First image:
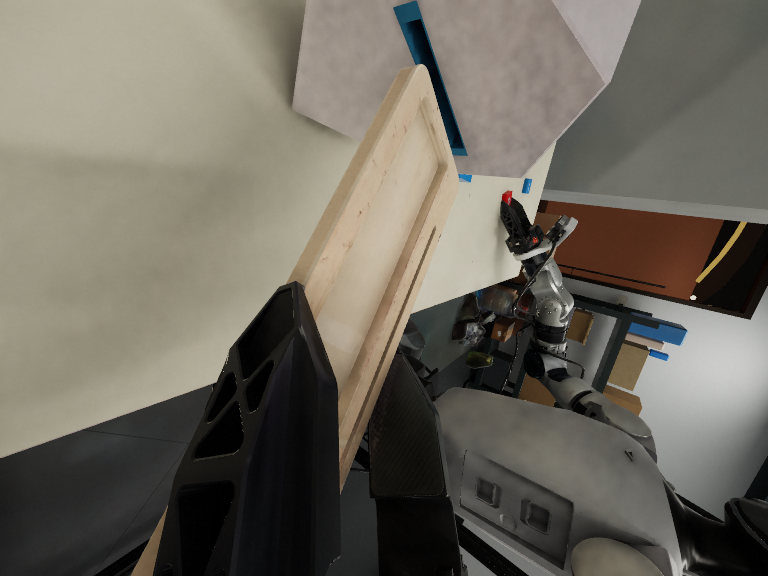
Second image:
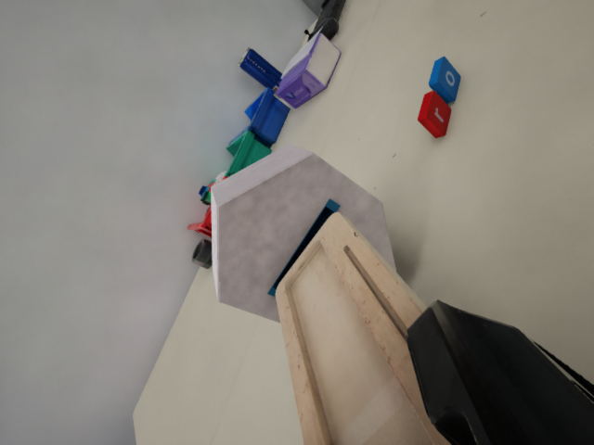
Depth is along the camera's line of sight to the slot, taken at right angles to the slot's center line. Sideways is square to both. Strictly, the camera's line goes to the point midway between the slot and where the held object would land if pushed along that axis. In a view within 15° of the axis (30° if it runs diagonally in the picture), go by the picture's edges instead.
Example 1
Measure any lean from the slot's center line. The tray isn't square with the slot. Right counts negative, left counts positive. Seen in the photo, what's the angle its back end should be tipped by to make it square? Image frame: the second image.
-8°
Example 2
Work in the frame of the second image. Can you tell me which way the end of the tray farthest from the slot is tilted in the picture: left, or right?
Left
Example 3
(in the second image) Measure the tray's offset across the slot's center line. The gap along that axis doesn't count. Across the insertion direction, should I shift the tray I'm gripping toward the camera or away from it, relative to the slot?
I should shift it away from the camera.
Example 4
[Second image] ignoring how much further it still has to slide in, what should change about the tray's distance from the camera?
make it farther
